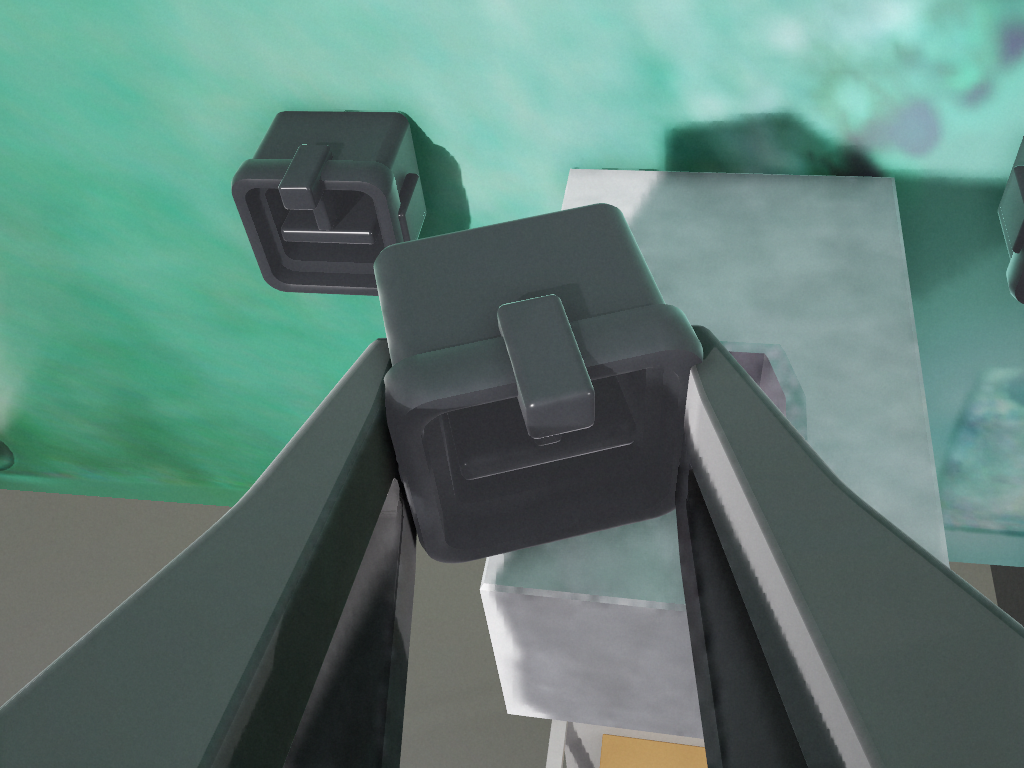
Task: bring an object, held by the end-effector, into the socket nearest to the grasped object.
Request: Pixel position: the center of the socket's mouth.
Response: (673, 406)
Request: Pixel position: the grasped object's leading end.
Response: (537, 463)
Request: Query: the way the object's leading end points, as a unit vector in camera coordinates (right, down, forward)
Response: [0.07, 0.65, 0.75]
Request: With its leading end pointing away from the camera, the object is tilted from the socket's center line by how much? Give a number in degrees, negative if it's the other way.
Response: 1
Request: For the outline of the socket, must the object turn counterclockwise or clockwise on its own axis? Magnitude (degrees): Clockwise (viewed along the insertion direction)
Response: clockwise, 22 deg
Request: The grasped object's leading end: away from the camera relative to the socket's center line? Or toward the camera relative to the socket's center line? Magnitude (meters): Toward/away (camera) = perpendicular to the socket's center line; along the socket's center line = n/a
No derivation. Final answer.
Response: toward, 0.027 m
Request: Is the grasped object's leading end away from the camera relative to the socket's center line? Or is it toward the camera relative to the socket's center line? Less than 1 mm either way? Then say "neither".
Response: toward
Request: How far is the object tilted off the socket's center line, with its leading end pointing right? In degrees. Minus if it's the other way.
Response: -1
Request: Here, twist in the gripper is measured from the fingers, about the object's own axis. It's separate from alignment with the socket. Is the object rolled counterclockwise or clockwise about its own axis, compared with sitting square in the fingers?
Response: counterclockwise
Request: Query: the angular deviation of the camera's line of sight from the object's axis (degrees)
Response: 36 deg
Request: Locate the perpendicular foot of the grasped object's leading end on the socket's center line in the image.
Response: (678, 302)
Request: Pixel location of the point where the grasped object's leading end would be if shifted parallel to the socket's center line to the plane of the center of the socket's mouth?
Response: (548, 561)
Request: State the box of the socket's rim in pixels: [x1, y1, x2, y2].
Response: [558, 343, 786, 478]
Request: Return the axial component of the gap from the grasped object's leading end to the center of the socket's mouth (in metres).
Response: 0.022 m
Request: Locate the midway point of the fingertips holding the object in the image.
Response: (541, 372)
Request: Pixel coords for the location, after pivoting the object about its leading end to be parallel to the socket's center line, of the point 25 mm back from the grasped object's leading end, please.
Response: (519, 312)
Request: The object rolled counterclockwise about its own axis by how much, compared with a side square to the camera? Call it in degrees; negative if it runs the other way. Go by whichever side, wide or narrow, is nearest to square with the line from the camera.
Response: 9
